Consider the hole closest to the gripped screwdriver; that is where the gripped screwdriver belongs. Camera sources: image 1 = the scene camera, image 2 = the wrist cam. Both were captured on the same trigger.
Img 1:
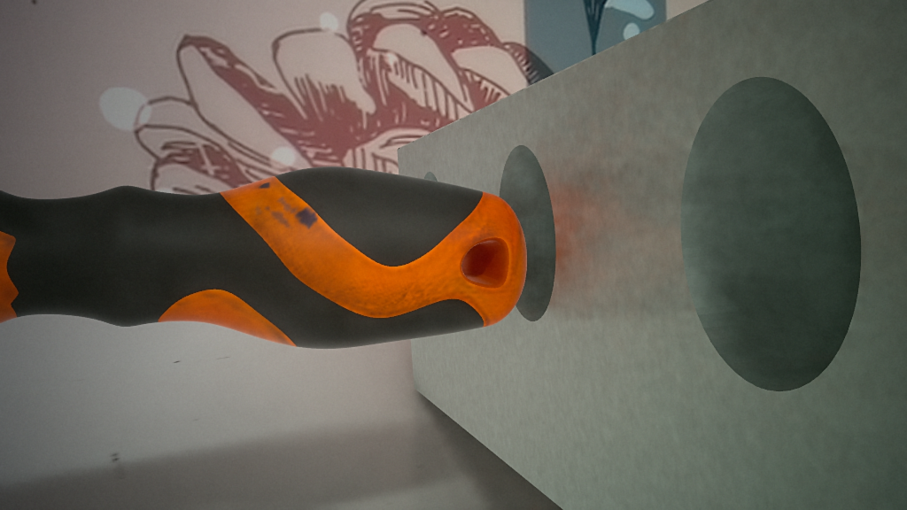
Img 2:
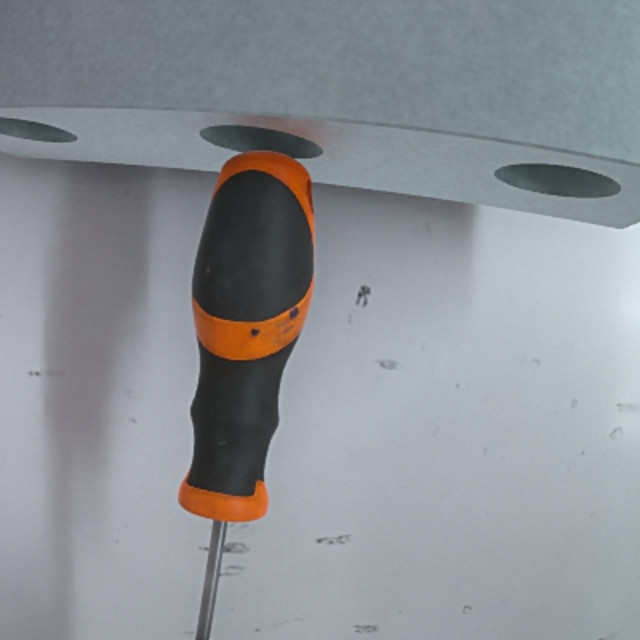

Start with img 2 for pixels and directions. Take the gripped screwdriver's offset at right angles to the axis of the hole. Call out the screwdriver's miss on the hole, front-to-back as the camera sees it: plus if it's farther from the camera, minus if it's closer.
+3.5 mm
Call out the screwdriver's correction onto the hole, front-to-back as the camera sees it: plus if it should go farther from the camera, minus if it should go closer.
-3.5 mm
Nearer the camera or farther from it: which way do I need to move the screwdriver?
Nearer the camera.
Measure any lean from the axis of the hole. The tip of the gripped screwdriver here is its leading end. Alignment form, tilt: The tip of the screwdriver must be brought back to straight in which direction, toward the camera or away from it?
The tip must be brought back 5.1° toward the camera.
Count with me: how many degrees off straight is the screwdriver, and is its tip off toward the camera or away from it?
5.1 degrees, away from the camera.
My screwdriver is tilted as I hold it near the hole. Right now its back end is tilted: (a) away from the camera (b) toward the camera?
b
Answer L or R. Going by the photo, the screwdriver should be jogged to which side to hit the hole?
L
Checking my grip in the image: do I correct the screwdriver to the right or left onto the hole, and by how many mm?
Left, 2.2 mm
